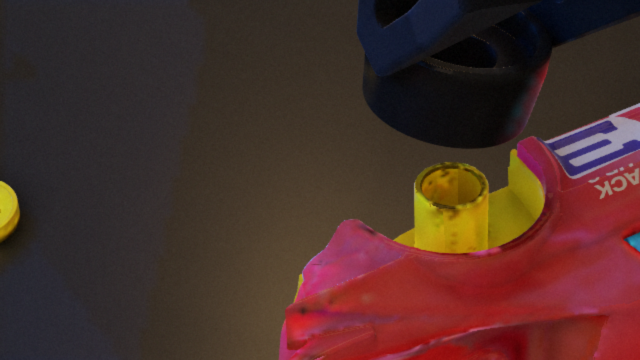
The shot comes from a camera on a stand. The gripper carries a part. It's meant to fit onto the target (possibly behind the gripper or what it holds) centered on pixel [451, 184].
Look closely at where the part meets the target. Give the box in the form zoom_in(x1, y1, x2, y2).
zoom_in(320, 0, 620, 300)
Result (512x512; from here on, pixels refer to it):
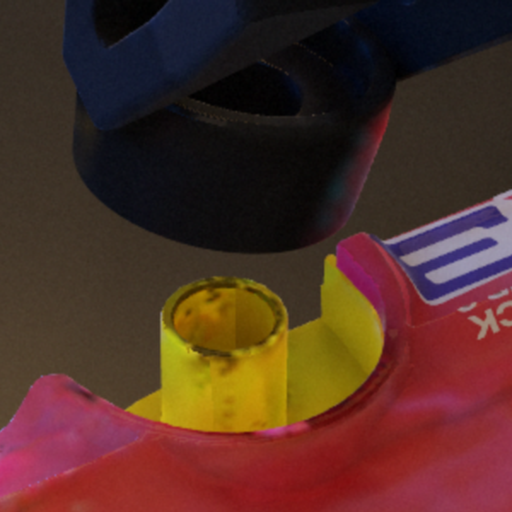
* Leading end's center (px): (213, 173)
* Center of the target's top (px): (224, 315)
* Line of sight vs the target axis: 50°
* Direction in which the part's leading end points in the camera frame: [-0.16, 0.81, 0.56]
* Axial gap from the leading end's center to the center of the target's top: 26.2 mm
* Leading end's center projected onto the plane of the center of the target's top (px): (213, 303)
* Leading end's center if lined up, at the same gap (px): (224, 184)
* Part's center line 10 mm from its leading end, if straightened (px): (213, 120)
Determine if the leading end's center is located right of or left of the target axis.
Left
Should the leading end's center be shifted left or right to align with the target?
Right
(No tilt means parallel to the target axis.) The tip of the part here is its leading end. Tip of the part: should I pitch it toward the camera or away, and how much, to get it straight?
Away, 6°
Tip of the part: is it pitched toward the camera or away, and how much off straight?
Toward, 6°
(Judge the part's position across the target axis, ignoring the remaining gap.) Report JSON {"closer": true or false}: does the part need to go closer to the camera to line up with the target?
{"closer": true}
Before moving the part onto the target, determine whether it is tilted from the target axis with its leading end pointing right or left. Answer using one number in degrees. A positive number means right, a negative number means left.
-11
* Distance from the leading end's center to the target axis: 3.3 mm
